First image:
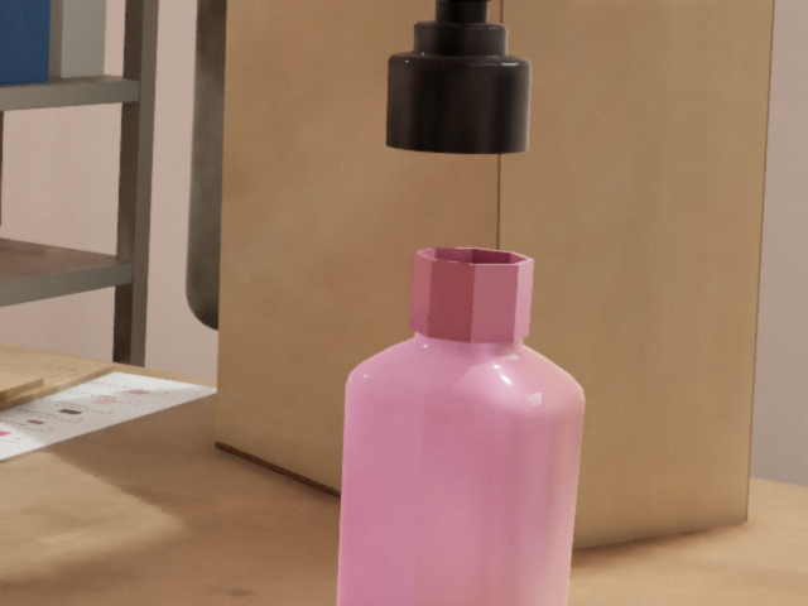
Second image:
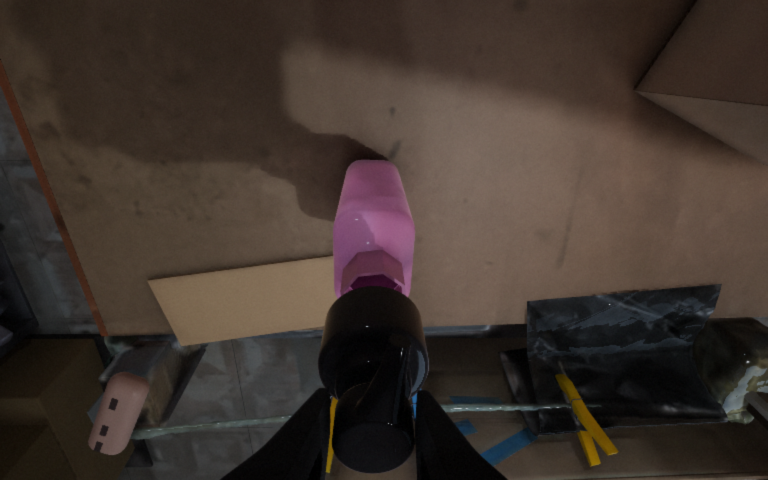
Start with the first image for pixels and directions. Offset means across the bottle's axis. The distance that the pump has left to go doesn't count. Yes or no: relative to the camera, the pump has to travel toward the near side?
Yes
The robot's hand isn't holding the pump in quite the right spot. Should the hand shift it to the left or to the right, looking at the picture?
It should shift it to the right.
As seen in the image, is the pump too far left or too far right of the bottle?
Too far left
